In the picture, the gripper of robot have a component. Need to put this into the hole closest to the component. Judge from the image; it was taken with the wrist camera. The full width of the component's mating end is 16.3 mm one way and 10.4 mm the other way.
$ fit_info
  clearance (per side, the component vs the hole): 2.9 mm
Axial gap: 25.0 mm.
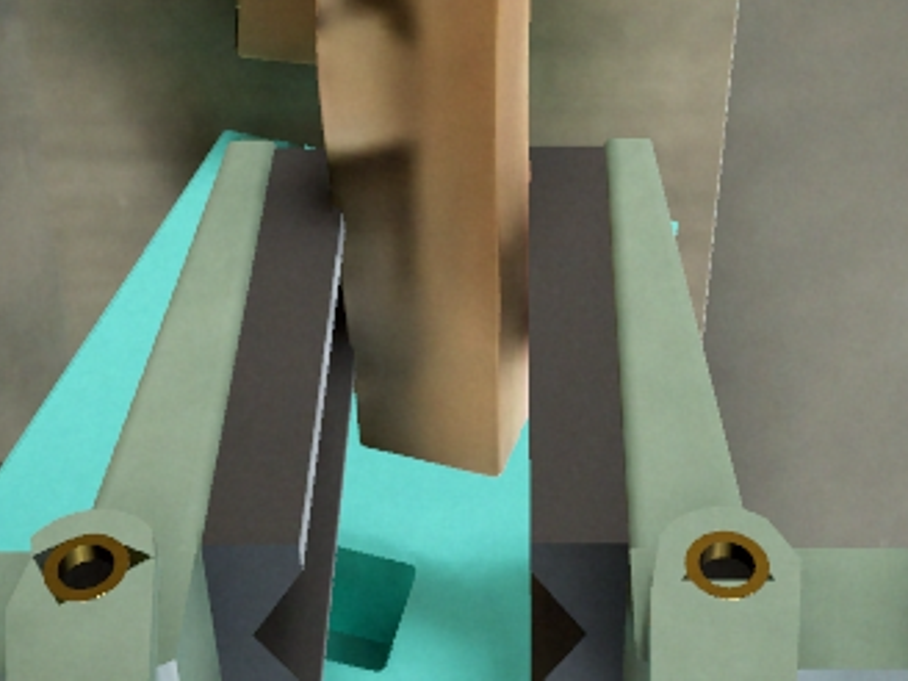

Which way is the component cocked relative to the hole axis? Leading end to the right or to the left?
Right
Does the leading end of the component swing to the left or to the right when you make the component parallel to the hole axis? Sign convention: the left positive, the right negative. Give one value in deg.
+6
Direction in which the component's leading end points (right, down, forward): [0.01, 0.84, 0.54]
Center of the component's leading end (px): (445, 432)
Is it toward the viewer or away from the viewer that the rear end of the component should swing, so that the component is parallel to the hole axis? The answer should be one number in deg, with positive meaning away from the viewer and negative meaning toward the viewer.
+3
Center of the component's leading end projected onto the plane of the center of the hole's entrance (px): (429, 599)
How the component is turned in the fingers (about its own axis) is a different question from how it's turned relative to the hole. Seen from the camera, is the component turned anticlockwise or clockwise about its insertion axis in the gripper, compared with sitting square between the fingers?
Clockwise
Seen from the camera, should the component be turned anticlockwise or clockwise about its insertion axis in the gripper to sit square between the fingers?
Anticlockwise
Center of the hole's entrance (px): (307, 594)
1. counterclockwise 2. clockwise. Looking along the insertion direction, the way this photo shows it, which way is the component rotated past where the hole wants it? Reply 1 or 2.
2
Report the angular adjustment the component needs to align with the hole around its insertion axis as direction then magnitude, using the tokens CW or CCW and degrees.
CCW 8
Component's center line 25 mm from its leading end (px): (438, 249)
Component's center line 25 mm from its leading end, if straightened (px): (464, 241)
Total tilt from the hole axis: 7°
